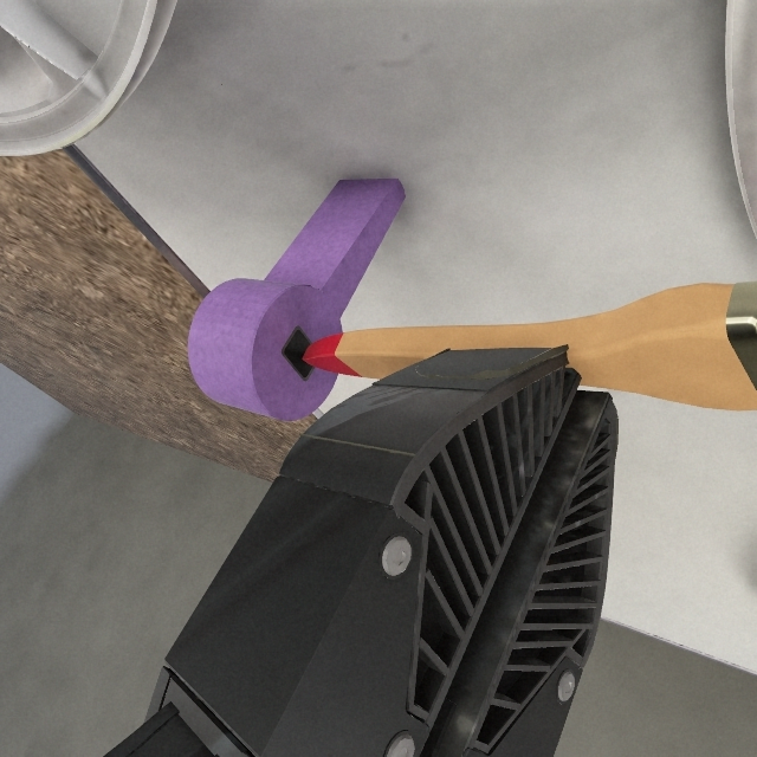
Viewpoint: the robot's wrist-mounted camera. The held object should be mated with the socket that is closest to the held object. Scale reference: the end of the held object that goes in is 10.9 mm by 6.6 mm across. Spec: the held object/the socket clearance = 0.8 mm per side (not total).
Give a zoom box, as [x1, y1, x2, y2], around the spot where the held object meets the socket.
[270, 210, 490, 430]
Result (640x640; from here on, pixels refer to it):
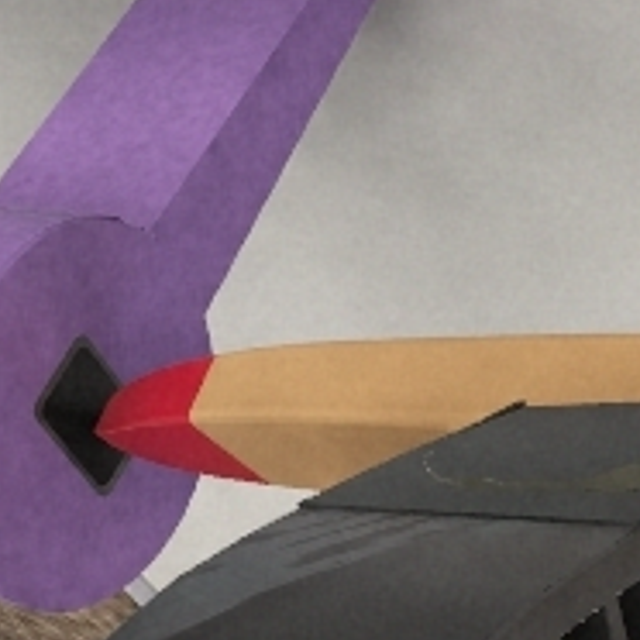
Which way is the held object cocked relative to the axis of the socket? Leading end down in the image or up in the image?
down
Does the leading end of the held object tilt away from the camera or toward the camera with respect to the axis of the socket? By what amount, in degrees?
away, 16 deg
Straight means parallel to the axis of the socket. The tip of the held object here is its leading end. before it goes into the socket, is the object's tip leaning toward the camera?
no
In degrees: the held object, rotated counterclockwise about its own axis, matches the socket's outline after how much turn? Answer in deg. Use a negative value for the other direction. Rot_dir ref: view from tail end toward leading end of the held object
-6
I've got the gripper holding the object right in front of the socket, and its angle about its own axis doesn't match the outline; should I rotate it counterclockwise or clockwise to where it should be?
Rotate it 6° clockwise.
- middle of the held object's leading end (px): (113, 422)
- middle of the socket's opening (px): (93, 417)
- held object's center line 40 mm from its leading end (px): (419, 419)
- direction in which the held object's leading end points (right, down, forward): [-0.66, -0.02, 0.75]
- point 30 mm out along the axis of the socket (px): (363, 469)
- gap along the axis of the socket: 2.5 mm
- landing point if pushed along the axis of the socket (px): (92, 418)
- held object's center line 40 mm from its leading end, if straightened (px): (495, 495)
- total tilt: 17 deg
